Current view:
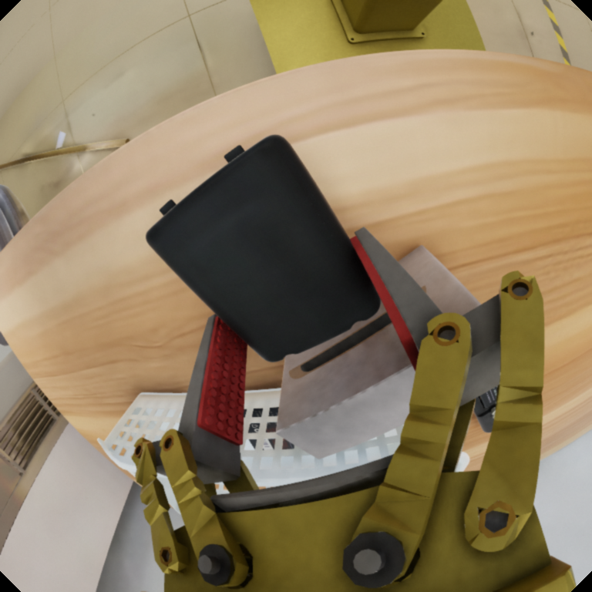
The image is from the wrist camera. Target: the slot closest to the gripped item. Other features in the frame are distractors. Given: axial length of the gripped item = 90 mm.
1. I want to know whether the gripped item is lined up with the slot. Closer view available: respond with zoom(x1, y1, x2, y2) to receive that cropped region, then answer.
zoom(130, 140, 490, 500)
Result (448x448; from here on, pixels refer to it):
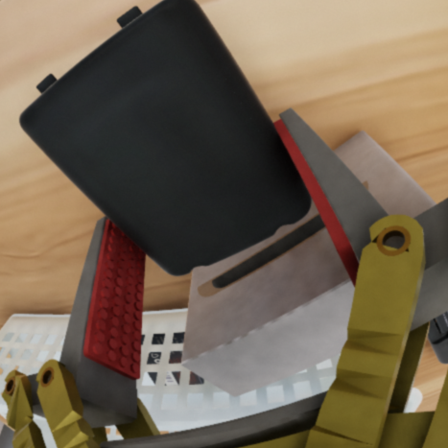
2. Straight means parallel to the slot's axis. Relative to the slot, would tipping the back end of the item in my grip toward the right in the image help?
No
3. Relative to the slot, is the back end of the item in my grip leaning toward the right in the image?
Yes
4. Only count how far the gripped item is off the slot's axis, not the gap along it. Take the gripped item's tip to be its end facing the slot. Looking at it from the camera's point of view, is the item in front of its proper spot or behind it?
behind
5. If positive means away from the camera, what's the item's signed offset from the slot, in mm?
+3 mm
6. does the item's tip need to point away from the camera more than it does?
no
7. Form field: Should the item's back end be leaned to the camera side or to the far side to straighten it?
The back end should be leaned 11.1° to the far side.
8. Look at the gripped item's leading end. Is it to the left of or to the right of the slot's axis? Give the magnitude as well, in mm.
Left, 11 mm
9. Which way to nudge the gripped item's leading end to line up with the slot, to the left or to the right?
Right
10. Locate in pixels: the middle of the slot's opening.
(278, 247)
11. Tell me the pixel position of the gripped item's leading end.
(241, 248)
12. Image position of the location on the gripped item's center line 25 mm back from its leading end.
(206, 205)
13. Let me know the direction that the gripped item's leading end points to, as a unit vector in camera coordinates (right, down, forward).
[0.54, 0.67, 0.51]
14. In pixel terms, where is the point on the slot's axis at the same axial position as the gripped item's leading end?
(264, 232)
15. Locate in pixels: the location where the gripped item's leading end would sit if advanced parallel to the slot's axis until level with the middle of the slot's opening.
(256, 263)
